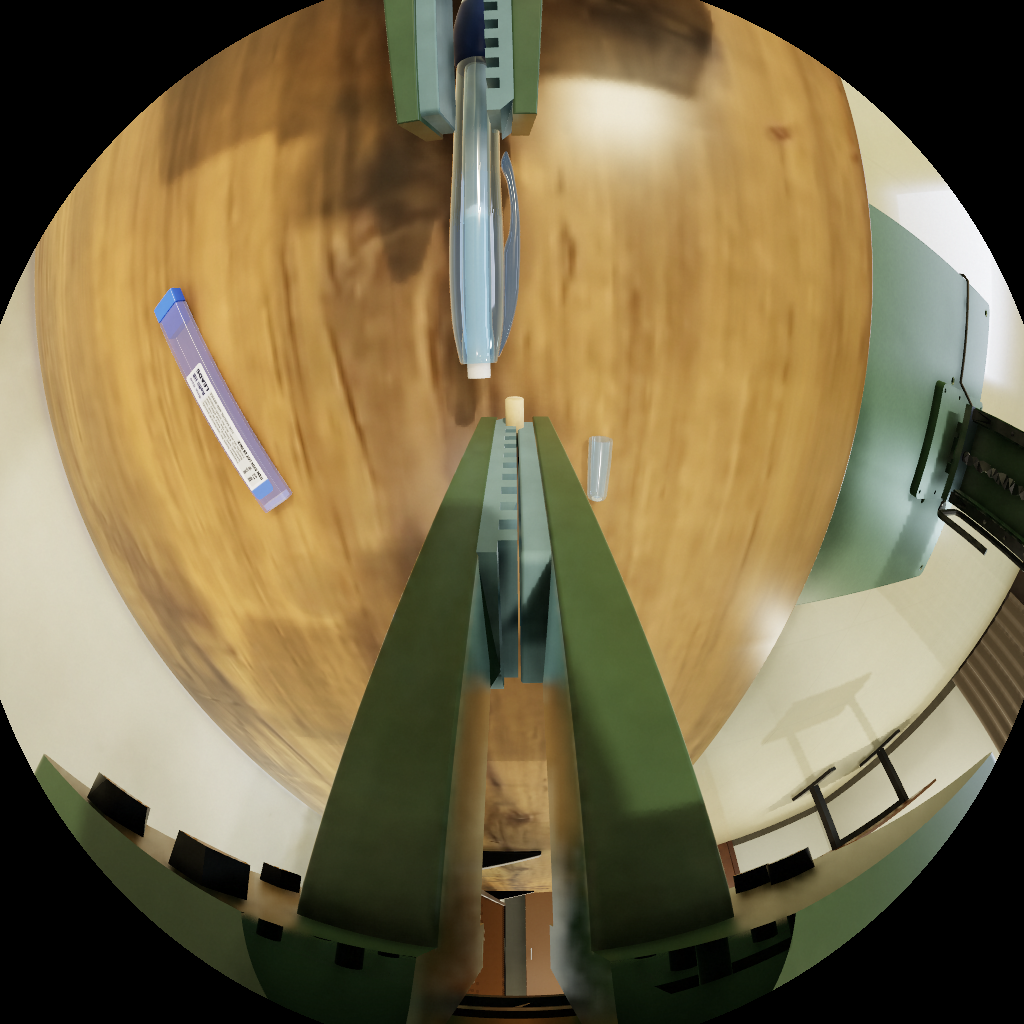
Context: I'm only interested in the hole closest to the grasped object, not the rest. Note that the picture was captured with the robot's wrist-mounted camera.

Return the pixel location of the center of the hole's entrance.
(479, 377)
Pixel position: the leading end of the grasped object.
(514, 397)
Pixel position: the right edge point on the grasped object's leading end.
(523, 397)
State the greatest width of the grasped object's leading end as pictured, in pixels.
19
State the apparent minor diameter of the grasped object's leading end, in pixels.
4
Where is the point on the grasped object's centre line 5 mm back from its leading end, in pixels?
(514, 422)
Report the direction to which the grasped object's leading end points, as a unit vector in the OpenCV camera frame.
[-0.02, -0.87, -0.48]
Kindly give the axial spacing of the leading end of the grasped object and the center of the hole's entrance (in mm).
4
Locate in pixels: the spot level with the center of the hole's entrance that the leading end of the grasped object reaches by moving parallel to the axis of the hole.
(514, 376)
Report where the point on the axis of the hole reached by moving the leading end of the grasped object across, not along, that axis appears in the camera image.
(480, 399)
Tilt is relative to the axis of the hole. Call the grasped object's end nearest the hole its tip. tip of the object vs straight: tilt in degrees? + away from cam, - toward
-6°
